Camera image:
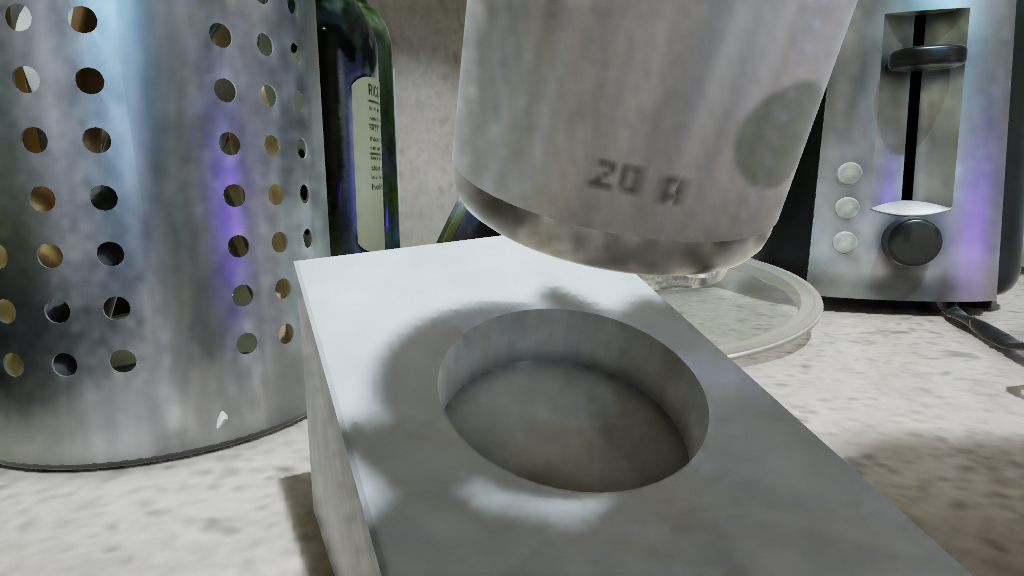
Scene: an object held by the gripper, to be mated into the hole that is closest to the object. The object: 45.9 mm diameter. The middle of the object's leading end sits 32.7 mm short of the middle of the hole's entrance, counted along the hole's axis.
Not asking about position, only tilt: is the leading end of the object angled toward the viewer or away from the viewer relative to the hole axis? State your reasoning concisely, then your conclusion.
Leading end at (603, 214)
20 mm back along its center line: (634, 73)
If it were straight, that would be at (629, 74)
The difference has a component of 2.6 px away from the viewer
At about 1.64 px/mm, that's 2.6 / 1.64 = 1.6 mm
Its back end leans asin(1.6 / 20) = 5° that way, so its leading end points toward the viewer
Answer: Toward
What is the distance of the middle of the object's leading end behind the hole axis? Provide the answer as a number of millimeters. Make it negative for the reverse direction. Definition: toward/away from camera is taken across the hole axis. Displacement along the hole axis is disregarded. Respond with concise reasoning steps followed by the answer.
Leading end at (603, 214), hole at (572, 383)
Gap along the axis ≈ 32.7 mm
Pushed straight in, it lands at (573, 383)
Its miss has a component of 0.3 px away from the viewer
Scale that way ≈ 3.67 px/mm
Offset = 0.3 / 3.67 = 0.1 mm
Answer: 0.1
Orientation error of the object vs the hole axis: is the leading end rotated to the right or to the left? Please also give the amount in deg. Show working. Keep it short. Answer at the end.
Leading end at (603, 214)
20 mm back along its center line: (634, 73)
If it were straight, that would be at (629, 74)
The difference has a component of 5.7 px to the right
At about 7.67 px/mm, that's 5.7 / 7.67 = 0.7 mm
Its back end leans asin(0.7 / 20) = 2° that way, so its leading end points to the left
Answer: Left, 2°
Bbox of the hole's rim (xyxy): [437, 308, 708, 492]
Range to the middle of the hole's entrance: 11.0 cm
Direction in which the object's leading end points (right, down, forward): [-0.14, 0.88, 0.46]
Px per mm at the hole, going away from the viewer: 3.7
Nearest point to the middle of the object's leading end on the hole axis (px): (603, 214)
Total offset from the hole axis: 0.1 mm
